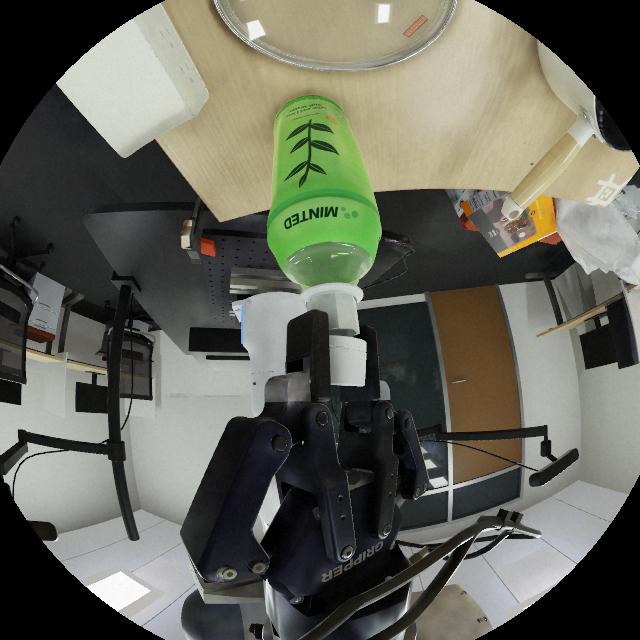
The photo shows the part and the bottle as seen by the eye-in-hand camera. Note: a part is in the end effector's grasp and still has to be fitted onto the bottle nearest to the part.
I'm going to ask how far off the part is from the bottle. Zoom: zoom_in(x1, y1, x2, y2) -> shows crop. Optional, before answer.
zoom_in(270, 310, 370, 410)
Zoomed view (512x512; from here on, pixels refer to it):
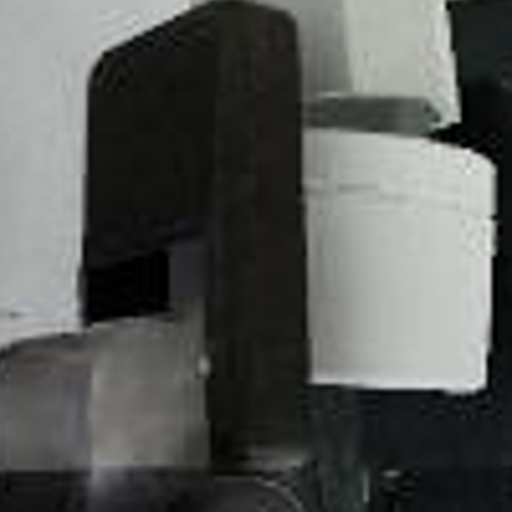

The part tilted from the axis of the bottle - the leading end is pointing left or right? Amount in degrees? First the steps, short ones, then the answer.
Leading end at (332, 158)
20 mm back along its center line: (320, 375)
If it were straight, that would be at (353, 374)
The difference has a component of 32.4 px left
At about 11.15 px/mm, that's 32.4 / 11.15 = 2.9 mm
Its tail end leans asin(2.9 / 20) = 8° that way, so its leading end points right
Final answer: Right, 8°

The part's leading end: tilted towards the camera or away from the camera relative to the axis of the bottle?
Towards

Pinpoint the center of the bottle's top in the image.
(331, 127)

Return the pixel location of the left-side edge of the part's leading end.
(173, 150)

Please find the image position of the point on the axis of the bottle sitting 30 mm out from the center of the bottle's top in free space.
(361, 453)

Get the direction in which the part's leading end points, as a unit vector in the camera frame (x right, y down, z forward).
[0.06, -0.97, 0.25]

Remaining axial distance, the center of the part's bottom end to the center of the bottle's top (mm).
2.9 mm

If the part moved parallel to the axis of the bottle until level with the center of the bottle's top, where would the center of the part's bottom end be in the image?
(329, 128)

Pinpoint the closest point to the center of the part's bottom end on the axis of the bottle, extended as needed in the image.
(334, 158)
